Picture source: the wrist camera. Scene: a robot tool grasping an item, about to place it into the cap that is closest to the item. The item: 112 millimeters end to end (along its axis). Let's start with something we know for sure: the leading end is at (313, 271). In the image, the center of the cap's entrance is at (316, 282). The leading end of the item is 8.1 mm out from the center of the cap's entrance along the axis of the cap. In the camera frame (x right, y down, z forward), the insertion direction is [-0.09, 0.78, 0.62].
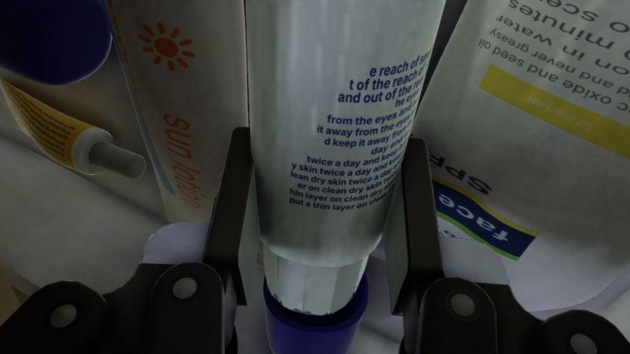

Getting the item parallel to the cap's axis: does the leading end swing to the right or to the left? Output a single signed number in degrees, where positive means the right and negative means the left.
-1
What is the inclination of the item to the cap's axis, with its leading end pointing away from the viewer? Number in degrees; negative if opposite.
6
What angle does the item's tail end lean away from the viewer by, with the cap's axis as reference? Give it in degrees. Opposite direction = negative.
-6
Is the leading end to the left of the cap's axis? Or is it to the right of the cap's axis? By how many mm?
Left, 1.6 mm
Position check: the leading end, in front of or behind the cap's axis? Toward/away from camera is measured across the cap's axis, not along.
In front
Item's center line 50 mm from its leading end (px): (327, 155)
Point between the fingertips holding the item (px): (327, 157)
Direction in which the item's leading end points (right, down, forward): [-0.07, 0.71, 0.70]
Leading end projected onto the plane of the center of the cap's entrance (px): (311, 286)
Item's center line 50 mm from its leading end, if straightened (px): (331, 142)
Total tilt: 6 deg
